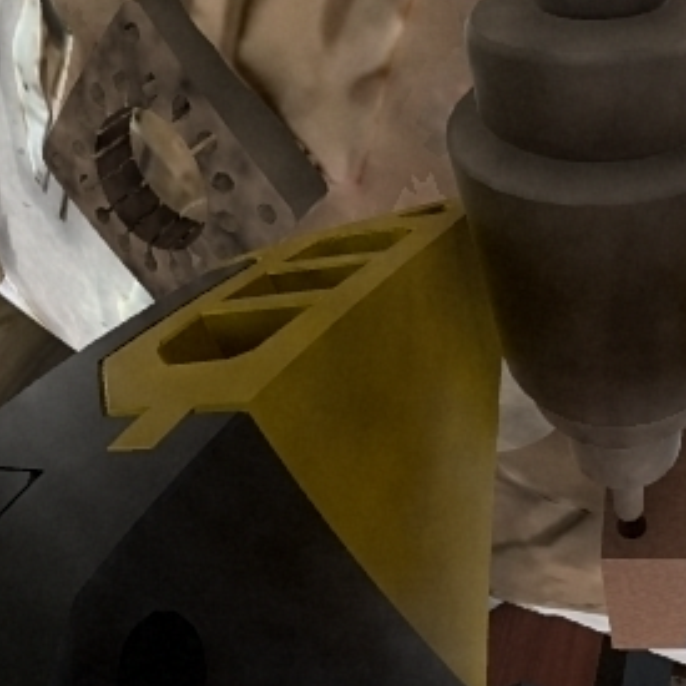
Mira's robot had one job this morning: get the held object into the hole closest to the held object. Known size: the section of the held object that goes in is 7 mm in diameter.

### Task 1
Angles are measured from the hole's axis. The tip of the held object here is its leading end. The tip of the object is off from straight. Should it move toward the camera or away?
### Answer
toward
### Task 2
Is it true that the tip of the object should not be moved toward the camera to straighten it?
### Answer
No
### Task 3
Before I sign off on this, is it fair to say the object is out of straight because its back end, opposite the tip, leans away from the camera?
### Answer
No
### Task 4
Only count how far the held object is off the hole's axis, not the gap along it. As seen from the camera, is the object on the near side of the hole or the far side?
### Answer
far
